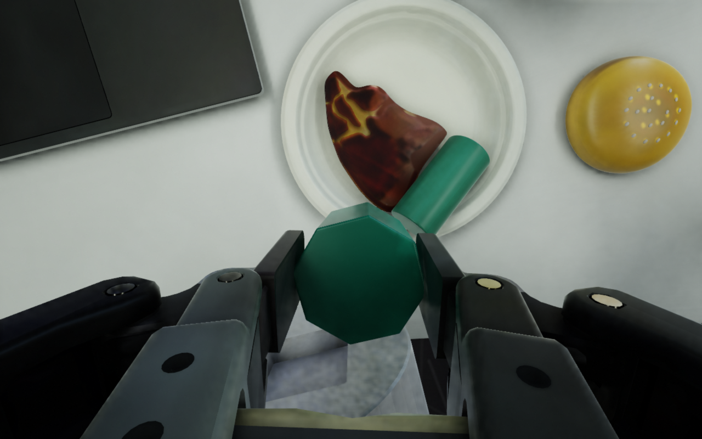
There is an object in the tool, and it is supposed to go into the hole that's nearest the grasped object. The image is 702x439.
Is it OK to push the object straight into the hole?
No. Turn the object 2° anticlockwise, as seen from its tail end. Move the object 32.0 mm to the left and 13.8 mm further from the camera. Then push it straight in.
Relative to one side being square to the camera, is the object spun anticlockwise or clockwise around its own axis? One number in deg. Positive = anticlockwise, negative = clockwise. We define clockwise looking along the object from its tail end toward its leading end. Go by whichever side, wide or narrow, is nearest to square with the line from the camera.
-5
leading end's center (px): (373, 310)
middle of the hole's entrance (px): (299, 359)
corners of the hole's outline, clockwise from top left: (267, 343), (348, 323), (346, 382), (231, 410)
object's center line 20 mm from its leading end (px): (359, 260)
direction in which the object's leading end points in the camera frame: [0.26, 0.96, 0.14]
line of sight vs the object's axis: 65°
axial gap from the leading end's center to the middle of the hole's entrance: 15.9 mm
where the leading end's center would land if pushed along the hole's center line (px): (383, 349)
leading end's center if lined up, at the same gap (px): (288, 323)
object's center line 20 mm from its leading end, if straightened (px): (359, 259)
